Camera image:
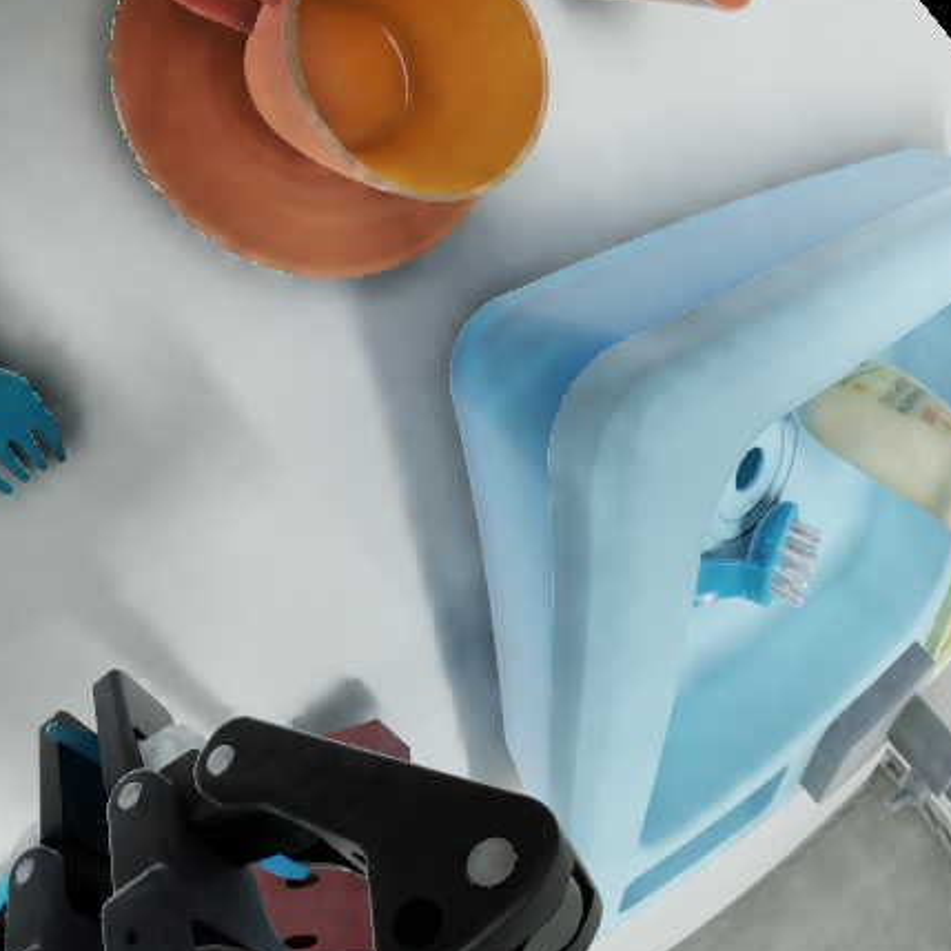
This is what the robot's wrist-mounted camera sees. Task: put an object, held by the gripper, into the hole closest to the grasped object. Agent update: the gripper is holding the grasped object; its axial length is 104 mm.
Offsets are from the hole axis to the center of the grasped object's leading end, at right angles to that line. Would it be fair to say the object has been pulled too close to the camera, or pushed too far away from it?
pulled
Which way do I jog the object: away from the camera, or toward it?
away
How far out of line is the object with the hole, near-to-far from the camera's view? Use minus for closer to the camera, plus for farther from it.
-5.7 mm
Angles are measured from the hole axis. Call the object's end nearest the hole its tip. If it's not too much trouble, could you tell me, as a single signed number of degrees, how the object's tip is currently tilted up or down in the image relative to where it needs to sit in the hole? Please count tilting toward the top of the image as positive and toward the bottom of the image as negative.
-4°
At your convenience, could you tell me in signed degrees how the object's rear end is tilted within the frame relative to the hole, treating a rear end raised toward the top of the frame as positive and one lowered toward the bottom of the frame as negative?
+4°
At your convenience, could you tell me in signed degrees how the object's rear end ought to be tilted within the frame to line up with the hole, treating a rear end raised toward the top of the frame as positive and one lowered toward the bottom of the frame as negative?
-4°
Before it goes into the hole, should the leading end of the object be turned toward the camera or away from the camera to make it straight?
toward
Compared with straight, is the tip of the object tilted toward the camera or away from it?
The tip is tilted 4° away from the camera.
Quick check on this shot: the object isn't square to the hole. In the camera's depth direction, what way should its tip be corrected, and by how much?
Toward the camera, 4°
